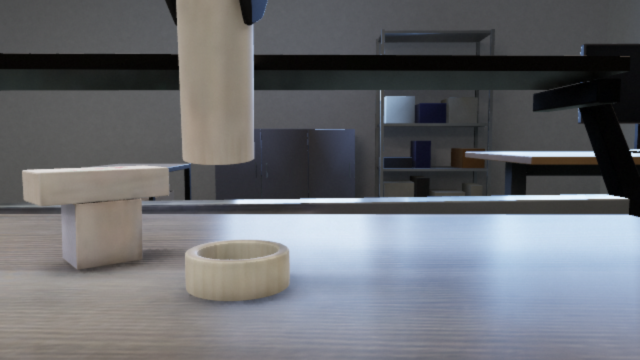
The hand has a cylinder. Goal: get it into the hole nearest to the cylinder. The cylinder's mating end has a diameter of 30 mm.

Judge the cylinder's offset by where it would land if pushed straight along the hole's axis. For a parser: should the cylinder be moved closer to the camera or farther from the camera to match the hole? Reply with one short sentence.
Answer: It should be moved closer to the camera.
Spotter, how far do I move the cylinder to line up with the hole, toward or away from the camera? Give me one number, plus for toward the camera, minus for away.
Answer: +12.1 mm
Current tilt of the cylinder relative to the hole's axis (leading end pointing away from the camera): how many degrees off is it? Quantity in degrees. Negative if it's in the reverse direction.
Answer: 8
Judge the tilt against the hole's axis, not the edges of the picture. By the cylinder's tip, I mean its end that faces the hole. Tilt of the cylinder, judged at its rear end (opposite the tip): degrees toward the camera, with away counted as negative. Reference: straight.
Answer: 8°
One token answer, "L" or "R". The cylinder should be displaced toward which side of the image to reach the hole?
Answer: R
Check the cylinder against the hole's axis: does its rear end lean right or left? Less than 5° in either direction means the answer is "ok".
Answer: ok
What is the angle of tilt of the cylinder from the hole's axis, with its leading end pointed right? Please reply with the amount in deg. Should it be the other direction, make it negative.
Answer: 0
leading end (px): [219, 158]
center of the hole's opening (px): [238, 249]
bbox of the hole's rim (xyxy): [196, 240, 278, 259]
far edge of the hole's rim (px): [237, 240]
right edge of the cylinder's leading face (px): [254, 157]
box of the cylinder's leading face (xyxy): [182, 152, 254, 165]
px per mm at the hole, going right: 2.5
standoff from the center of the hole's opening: 37.2 mm
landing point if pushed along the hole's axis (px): [220, 243]
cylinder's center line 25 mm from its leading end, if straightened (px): [218, 99]
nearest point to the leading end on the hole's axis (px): [236, 159]
